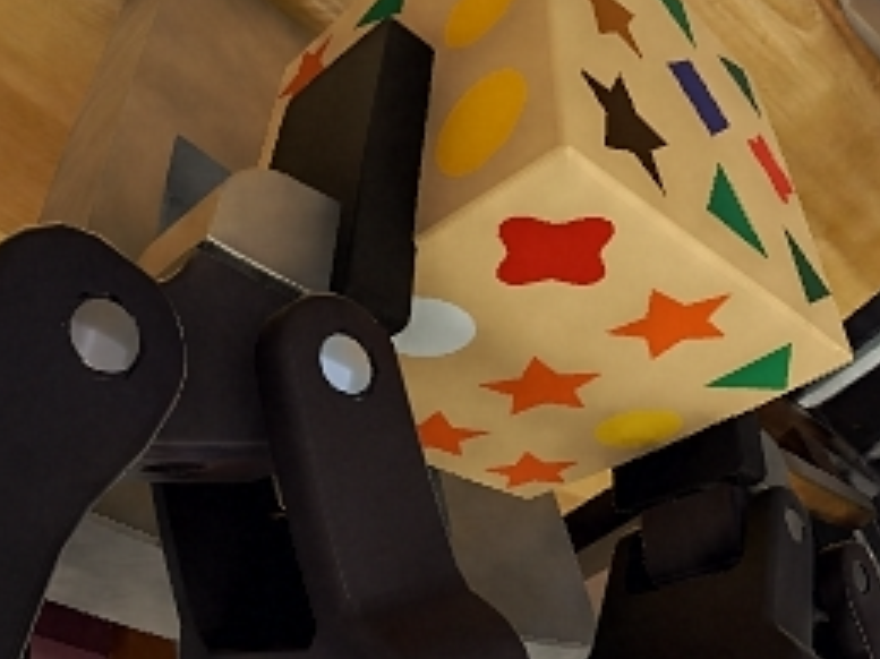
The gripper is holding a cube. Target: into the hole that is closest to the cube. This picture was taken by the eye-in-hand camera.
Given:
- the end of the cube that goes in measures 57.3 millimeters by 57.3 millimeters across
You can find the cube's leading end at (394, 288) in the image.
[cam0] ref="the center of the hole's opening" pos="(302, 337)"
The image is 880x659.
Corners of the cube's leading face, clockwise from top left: (280, 72), (512, 230), (526, 502), (205, 377)
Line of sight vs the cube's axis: 49°

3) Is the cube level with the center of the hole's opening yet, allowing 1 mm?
No
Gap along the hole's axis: 22.0 mm
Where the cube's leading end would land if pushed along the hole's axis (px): (304, 356)

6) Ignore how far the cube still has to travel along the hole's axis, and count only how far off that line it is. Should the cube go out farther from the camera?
Yes

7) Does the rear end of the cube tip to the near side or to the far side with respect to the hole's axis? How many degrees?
14° to the near side

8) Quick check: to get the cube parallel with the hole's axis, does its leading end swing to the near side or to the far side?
Near side

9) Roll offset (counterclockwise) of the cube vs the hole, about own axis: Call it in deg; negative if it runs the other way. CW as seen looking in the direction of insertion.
-1
